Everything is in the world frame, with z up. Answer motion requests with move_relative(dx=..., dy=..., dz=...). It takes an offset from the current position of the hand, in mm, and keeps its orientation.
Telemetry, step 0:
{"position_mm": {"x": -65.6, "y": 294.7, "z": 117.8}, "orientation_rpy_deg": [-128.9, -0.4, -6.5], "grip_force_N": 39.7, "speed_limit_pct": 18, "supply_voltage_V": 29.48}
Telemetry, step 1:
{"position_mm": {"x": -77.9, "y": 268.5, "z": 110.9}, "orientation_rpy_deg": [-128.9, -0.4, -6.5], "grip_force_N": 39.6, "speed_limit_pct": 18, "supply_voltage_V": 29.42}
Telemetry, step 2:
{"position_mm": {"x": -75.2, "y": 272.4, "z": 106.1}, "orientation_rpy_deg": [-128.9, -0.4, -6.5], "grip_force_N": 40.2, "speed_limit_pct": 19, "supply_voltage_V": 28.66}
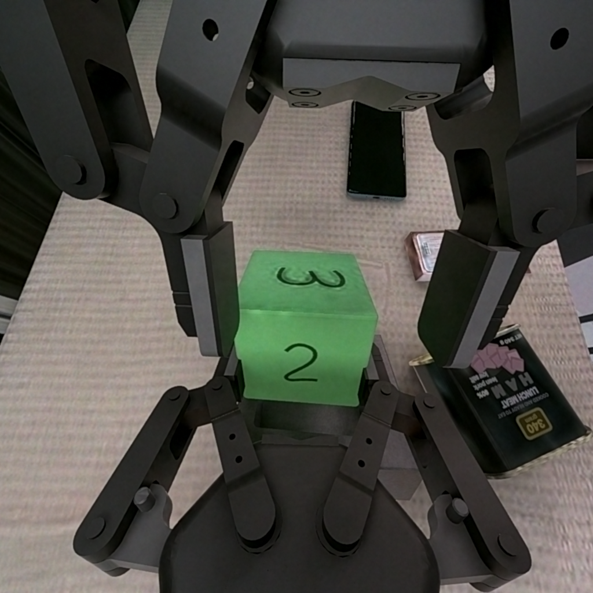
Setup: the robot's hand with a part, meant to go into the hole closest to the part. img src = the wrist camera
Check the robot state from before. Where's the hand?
{"x": -75.2, "y": 272.4, "z": 106.1}
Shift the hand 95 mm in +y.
move_relative(dx=0.0, dy=95.0, dz=0.0)
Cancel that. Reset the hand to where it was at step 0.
move_relative(dx=9.6, dy=22.3, dz=11.7)
